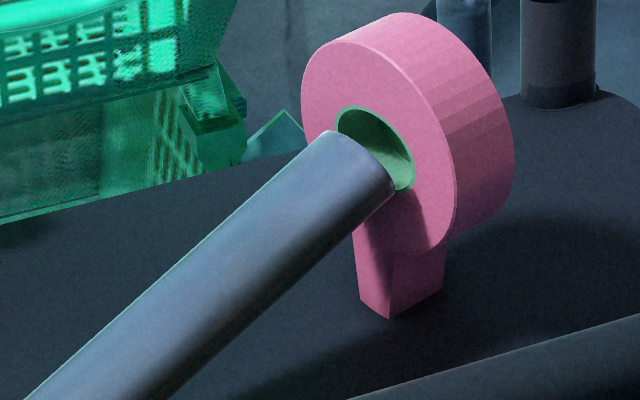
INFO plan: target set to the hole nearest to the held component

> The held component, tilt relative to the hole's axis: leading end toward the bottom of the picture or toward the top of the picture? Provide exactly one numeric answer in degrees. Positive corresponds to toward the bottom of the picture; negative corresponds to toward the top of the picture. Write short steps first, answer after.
Leading end at (359, 162)
50 mm back along its center line: (245, 265)
If it were straight, that would be at (234, 225)
The difference has a component of 40.0 px toward the bottom of the picture
At about 3.3 px/mm, that's 40.0 / 3.3 = 12.1 mm
Its tail end leans asin(12.1 / 50) = 14° that way, so its leading end points toward the top of the picture
Answer: -14

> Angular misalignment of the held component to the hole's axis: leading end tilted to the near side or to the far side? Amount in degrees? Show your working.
If it were straight, the held component would be seen about 57° from end-on
It's seen about 70° from end-on
Its tail end leans 70 - 57 = 13° to the far side, so its leading end points to the near side
Answer: near side, 13 degrees

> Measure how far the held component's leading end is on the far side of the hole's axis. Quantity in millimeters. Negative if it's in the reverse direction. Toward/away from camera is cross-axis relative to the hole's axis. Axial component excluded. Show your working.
Leading end at (359, 162), hole at (374, 149)
Gap along the axis ≈ 6.5 mm
Pushed straight in, it lands at (374, 154)
Its miss has a component of 2.3 px to the far side
Scale that way ≈ 1.75 px/mm
Offset = 2.3 / 1.75 = 1.3 mm
Answer: +1.3
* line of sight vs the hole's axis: 56 degrees
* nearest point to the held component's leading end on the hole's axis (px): (359, 157)
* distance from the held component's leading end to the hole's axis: 1.9 mm
